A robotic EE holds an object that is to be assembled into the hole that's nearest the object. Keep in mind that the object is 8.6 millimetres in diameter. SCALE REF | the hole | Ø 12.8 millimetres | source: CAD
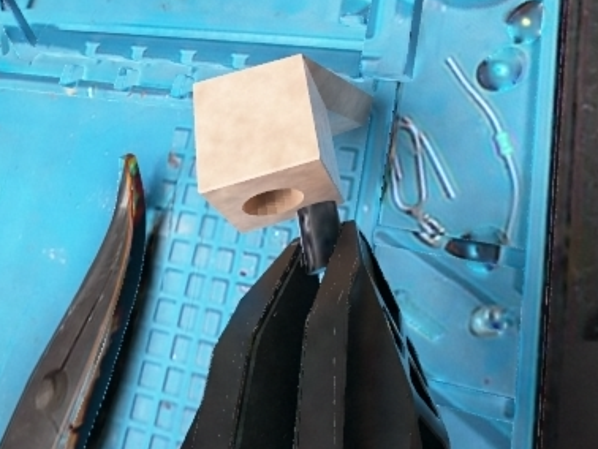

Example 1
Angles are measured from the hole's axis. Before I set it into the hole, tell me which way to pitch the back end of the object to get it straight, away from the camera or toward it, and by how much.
Toward the camera by 11°
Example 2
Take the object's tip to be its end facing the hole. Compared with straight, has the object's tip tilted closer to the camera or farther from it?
Closer to the camera.
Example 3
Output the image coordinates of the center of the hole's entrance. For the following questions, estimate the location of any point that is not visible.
(273, 202)
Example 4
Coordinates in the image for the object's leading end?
(316, 207)
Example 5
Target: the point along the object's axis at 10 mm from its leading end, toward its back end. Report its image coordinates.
(325, 256)
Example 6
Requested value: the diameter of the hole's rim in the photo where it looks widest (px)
63
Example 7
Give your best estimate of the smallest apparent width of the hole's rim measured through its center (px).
24
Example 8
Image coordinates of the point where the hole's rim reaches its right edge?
(304, 195)
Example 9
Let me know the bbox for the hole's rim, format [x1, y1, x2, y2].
[242, 188, 304, 215]
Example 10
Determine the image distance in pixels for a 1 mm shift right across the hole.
4.9
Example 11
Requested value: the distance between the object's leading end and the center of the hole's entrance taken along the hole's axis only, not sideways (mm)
3.1
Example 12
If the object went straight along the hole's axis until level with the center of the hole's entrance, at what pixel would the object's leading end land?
(314, 193)
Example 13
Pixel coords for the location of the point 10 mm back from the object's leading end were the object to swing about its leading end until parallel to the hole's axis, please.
(324, 254)
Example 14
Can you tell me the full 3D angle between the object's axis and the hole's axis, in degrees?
11
